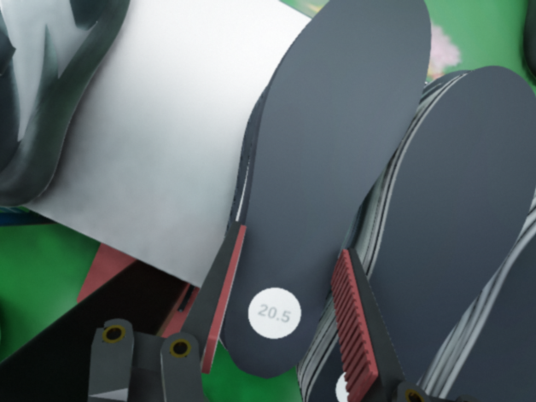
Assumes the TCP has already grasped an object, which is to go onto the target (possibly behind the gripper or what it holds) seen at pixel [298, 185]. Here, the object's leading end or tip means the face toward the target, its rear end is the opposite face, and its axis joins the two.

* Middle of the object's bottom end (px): (306, 186)
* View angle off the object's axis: 8°
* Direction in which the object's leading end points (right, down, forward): [-0.01, -0.12, 0.99]
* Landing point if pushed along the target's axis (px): (305, 185)
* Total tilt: 2°
